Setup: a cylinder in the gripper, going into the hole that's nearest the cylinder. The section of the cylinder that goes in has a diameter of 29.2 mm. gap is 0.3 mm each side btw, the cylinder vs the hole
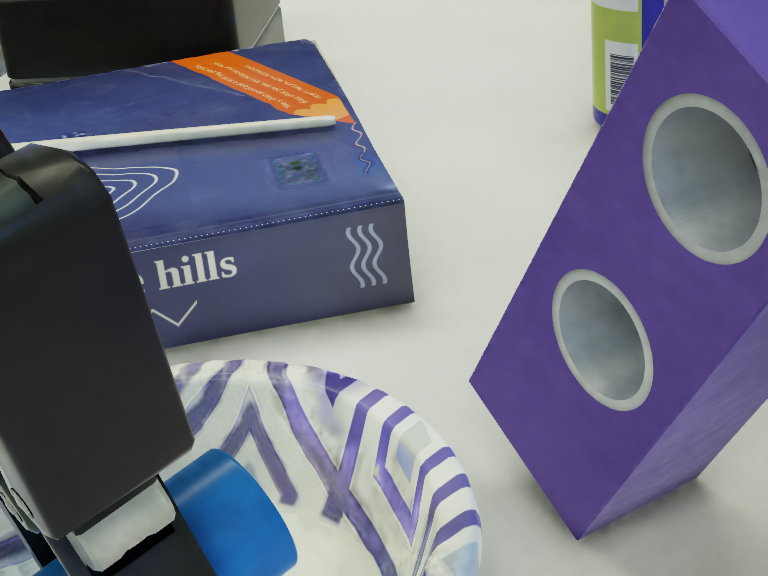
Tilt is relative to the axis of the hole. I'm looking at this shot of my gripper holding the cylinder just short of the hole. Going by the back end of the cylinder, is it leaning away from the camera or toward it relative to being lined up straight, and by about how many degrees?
Away from the camera, 4°
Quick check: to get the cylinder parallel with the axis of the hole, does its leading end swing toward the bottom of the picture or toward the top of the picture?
down
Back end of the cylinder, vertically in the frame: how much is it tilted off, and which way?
13°, down
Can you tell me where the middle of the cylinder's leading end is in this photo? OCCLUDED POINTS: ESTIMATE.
(254, 505)
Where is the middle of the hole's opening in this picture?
(600, 340)
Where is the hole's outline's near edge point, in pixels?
(635, 324)
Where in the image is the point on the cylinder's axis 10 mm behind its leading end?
(214, 535)
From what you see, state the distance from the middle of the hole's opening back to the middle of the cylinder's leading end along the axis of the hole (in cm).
9.30
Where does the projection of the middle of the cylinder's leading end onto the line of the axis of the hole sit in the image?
(250, 496)
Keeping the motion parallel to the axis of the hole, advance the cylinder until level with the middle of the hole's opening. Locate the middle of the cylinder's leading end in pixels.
(603, 348)
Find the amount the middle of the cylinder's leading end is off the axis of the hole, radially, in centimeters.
0.20
